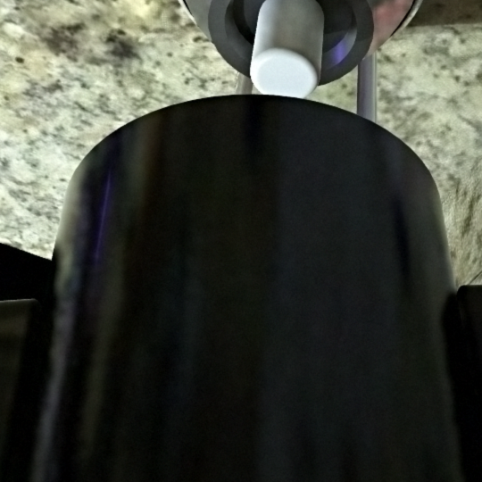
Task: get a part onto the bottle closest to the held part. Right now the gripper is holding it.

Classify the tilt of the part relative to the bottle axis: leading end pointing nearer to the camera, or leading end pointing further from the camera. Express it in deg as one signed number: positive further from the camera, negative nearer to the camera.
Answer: -1.2

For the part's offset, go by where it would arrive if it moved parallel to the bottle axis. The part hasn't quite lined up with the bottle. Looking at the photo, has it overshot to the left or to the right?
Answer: It has overshot to the left.

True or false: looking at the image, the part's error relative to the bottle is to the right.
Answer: False

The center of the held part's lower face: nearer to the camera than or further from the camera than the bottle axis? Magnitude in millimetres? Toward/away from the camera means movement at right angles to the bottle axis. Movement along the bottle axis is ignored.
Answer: Nearer, 3.3 mm

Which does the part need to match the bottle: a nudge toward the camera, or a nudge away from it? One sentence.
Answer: It needs a nudge away from the camera.

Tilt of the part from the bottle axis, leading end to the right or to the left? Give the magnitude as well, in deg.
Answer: Left, 5.4°

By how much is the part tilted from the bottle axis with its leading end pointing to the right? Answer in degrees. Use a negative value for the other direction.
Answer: -5.4
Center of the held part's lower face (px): (253, 227)
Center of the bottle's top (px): (284, 79)
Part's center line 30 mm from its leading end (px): (250, 442)
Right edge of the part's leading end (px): (438, 236)
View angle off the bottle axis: 42.2°
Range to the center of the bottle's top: 15.5 cm
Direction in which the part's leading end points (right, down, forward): [0.00, -0.66, 0.75]
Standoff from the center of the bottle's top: 34.5 mm
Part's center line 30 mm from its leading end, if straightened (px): (225, 438)
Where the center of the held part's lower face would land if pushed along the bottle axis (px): (274, 63)
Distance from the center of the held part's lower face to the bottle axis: 3.8 mm
